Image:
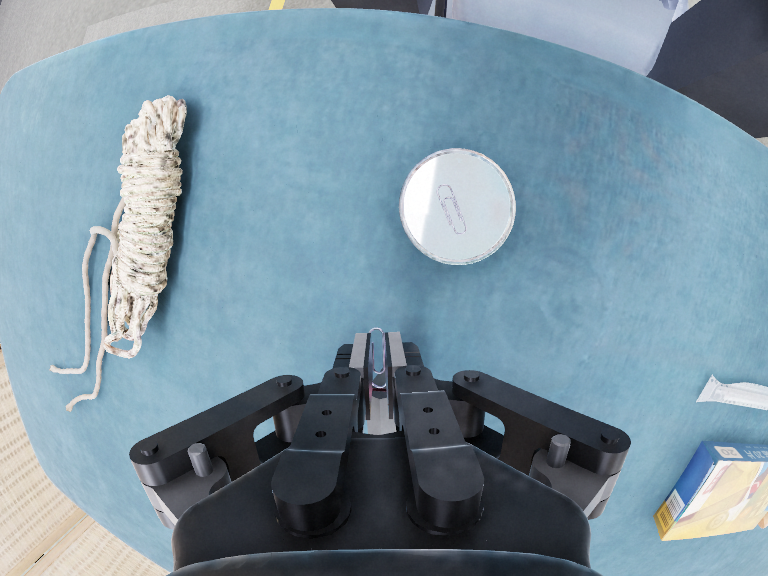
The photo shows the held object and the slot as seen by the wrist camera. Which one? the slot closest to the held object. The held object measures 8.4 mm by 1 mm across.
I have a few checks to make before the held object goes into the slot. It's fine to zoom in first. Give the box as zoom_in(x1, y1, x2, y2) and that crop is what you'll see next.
zoom_in(320, 320, 420, 420)
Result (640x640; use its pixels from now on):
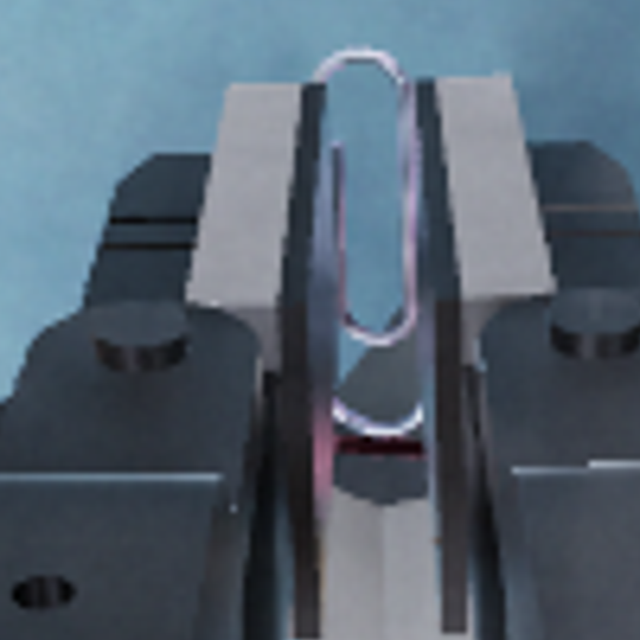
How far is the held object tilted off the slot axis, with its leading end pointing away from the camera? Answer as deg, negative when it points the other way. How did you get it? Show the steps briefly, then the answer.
Leading end at (379,436)
20 mm back along its center line: (369,169)
If it were straight, that would be at (367,182)
The difference has a component of 15.5 px away from the camera
At about 5.55 px/mm, that's 15.5 / 5.55 = 2.8 mm
Its rear end leans asin(2.8 / 20) = 8° that way, so its leading end points toward the camera
Answer: -8
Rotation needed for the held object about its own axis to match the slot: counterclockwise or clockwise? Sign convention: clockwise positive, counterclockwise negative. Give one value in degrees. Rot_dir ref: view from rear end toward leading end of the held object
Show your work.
Across its leading end, its midline runs from (335,433) to (424,438)
Matched to the slot, that would run from (335,434) to (424,437)
So it's rolled about 2° clockwise
Answer: -2
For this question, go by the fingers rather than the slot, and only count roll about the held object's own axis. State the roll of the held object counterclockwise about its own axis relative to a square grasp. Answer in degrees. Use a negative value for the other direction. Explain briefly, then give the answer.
Across its leading end, its midline runs from (335,433) to (424,438)
Square in the fingers, that would run from (334,437) to (425,434)
So it's rolled about 13° clockwise
Answer: -13
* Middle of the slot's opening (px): (403,447)
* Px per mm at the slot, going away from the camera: 6.7
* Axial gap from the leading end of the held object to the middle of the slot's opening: 1.2 mm
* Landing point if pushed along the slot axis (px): (380,450)
